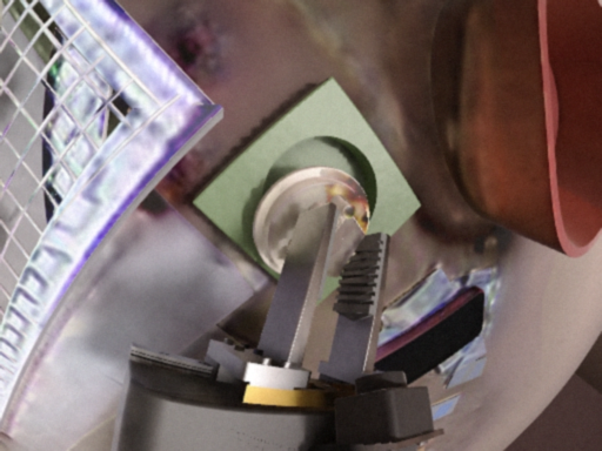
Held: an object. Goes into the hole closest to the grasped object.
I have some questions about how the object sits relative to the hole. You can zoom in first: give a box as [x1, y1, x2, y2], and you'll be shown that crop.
[190, 110, 450, 370]
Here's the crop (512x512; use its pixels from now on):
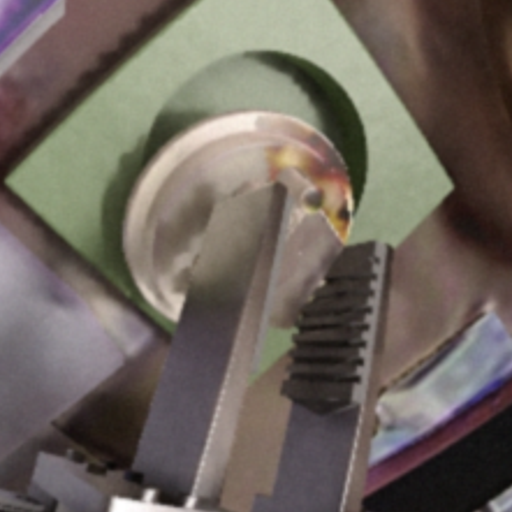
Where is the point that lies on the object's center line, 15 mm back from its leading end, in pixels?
(260, 249)
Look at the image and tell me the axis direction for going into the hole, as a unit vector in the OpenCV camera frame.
[-0.26, -0.30, 0.92]
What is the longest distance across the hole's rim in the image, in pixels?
239
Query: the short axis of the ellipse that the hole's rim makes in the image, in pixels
220
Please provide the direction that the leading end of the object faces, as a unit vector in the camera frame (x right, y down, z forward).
[-0.31, -0.42, 0.85]
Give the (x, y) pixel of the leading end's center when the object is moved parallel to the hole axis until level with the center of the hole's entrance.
(233, 217)
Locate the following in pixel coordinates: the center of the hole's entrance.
(262, 172)
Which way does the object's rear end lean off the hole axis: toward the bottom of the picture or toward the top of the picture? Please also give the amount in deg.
8° down
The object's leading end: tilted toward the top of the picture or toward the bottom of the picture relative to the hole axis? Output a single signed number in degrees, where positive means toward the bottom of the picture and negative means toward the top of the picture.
-8
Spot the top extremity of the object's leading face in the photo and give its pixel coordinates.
(248, 107)
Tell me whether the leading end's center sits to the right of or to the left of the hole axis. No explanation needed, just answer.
Left
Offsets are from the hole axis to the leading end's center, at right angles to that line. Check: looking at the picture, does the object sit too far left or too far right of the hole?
Too far left
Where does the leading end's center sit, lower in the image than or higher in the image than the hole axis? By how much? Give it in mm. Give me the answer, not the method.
13.2 mm lower
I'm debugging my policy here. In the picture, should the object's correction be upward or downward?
Upward
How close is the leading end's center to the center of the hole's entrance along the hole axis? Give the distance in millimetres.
7.0 mm
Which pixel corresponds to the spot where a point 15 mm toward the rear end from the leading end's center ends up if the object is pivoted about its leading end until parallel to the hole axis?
(258, 242)
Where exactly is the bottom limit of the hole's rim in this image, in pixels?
(259, 283)
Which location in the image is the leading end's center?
(241, 224)
